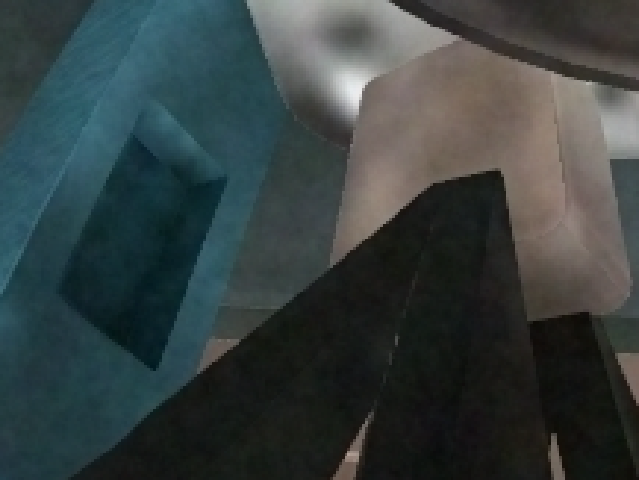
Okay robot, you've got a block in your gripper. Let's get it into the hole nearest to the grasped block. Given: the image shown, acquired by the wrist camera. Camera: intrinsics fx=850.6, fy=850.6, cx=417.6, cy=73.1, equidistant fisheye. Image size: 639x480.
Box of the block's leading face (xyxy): [320, 81, 428, 348]
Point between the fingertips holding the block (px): [521, 231]

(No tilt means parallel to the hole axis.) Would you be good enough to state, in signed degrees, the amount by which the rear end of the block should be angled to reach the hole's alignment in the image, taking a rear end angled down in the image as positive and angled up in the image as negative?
+4°
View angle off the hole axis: 44°
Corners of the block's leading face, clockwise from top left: [359, 81], [428, 157], [407, 348], [320, 279]

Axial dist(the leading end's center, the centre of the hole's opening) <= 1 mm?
No

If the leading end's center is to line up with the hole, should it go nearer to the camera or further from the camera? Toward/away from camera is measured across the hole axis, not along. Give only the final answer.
Nearer

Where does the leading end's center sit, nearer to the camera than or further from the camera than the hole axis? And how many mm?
Further, 12 mm
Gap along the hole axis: 40 mm
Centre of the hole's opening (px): [150, 227]
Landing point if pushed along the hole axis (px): [206, 252]
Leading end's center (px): [382, 210]
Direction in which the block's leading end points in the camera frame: [-0.83, 0.34, 0.43]
